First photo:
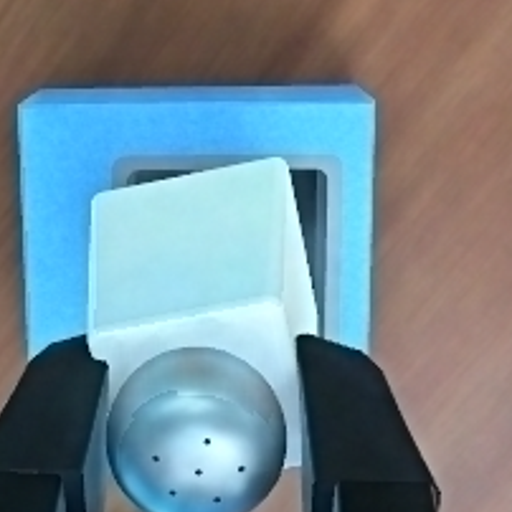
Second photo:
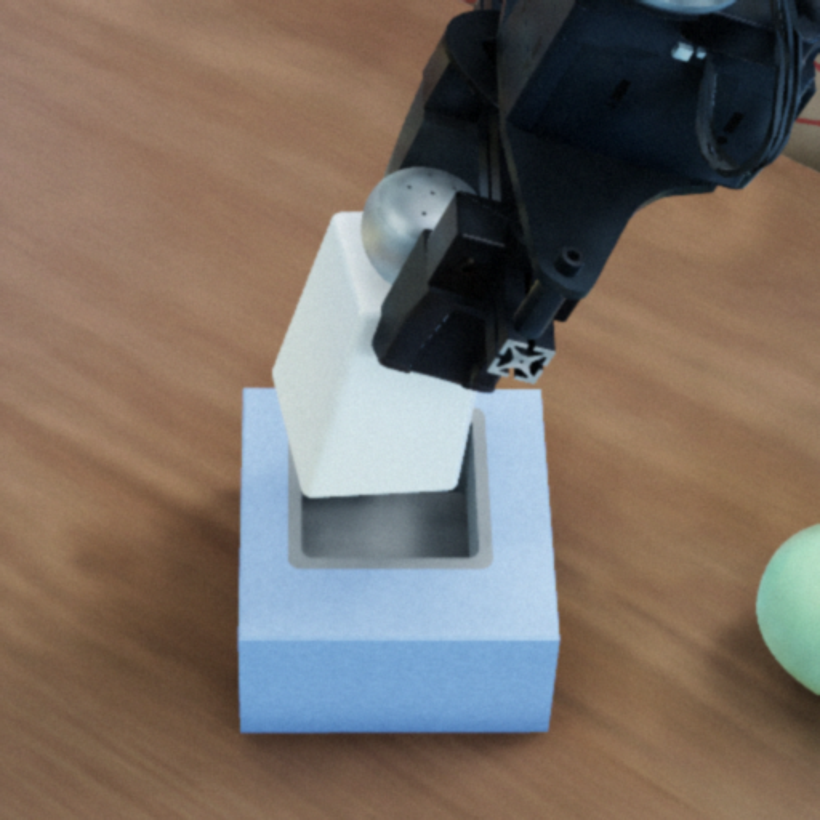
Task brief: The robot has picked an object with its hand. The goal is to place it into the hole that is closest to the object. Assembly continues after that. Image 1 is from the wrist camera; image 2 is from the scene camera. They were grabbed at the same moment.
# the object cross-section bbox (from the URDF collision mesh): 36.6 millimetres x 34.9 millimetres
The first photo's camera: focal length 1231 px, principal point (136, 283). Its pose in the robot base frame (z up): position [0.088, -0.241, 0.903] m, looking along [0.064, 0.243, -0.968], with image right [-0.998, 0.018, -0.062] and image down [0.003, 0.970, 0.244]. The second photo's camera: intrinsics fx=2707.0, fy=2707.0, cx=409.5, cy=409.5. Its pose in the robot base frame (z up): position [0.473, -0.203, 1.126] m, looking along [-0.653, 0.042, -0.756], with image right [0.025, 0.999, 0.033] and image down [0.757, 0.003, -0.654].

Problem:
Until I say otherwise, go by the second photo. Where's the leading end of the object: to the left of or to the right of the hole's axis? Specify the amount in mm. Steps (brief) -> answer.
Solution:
Leading end at (362, 430), hole at (388, 485)
Gap along the axis ≈ 23.9 mm
Pushed straight in, it lands at (360, 499)
Its miss has a component of 27.7 px left
Scale that way ≈ 4.44 px/mm
Offset = 27.7 / 4.44 = 6.2 mm
Answer: Left, 6.2 mm
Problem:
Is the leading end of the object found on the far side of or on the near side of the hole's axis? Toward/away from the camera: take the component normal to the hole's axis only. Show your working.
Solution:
The second photo: leading end at (362, 430), hole at (388, 485)
The first photo: leading end at (206, 258), hole at (226, 263)
Let g be the gap along the axis, d the offset away from the second photo's camera, and s the offset to the right in the second photo
s ≈ -6.2 mm
In the second photo it looks 11.7 mm out along the axis: 0.63 g + 0.77 d + 0.01 s = 11.7
In the first photo it looks -3.8 mm across the axis (right is positive): 1.0 d - 0.08 s = -3.8
Solving: g = 23.9 mm, d = -4.3 mm
Answer: Near side
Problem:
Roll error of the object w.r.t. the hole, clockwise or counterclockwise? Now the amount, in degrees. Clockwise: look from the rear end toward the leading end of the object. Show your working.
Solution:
Across its leading end, its midline runs from (285, 434) to (438, 427)
Matched to the hole, that would run from (283, 421) to (440, 439)
So it's rolled about 12° counterclockwise
Answer: Counterclockwise, 12°
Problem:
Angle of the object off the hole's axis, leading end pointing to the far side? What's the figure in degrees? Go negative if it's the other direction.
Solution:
0
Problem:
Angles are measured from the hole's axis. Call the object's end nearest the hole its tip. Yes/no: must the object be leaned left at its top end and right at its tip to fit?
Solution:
yes
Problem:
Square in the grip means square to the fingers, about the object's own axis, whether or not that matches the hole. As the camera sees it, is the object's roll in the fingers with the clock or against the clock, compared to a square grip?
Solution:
against the clock
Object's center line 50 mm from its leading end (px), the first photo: (203, 386)
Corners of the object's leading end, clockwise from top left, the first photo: (90, 192), (285, 152), (318, 322), (133, 356)
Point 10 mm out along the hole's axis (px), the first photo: (227, 274)
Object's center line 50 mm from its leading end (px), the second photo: (409, 275)
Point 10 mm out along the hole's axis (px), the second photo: (390, 457)
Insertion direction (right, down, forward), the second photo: [-0.03, 0.65, 0.76]
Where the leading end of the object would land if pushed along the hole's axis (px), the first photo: (207, 232)
